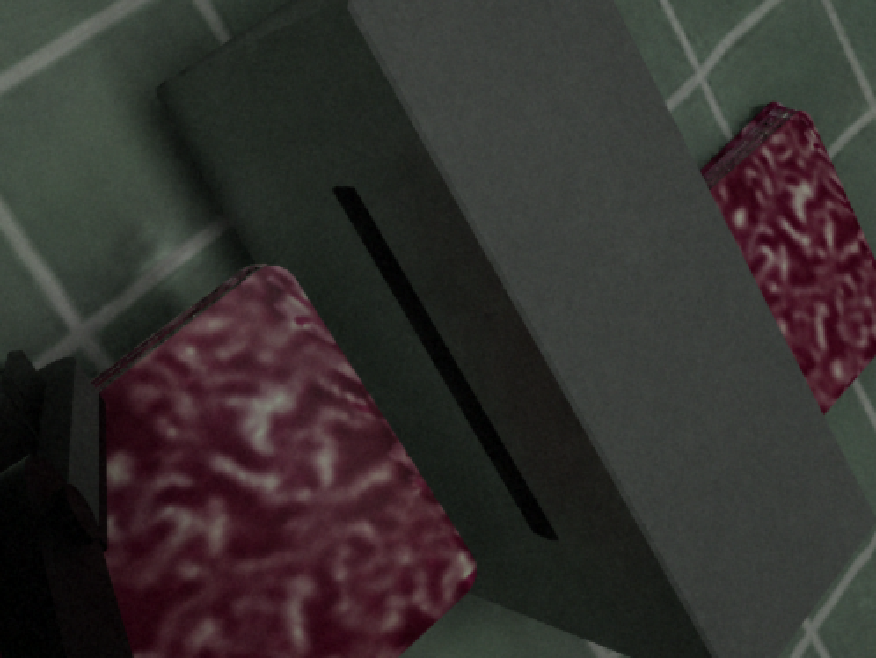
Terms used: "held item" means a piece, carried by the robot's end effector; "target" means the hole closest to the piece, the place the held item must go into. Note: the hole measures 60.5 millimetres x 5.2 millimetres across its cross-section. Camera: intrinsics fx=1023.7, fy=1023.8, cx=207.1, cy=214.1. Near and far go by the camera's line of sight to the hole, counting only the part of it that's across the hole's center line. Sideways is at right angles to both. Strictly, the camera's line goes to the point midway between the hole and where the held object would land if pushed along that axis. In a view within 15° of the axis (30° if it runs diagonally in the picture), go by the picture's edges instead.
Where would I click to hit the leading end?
x=383, y=419
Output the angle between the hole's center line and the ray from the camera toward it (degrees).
62
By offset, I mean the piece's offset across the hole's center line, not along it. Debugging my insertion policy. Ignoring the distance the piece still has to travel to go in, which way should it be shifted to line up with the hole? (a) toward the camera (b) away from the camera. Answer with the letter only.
a
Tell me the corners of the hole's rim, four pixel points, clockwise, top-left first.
x=330, y=187, x=352, y=184, x=560, y=541, x=534, y=534
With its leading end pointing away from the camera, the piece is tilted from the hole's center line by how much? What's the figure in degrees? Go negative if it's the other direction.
-9
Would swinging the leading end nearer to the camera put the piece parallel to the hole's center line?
No
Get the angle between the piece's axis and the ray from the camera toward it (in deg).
75
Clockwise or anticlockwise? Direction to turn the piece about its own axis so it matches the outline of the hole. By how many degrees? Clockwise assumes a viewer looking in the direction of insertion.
3° anticlockwise
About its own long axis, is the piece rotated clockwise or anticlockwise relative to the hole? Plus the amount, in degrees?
3° clockwise
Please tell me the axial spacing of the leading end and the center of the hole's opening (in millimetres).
10.1
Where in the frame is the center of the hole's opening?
x=448, y=369
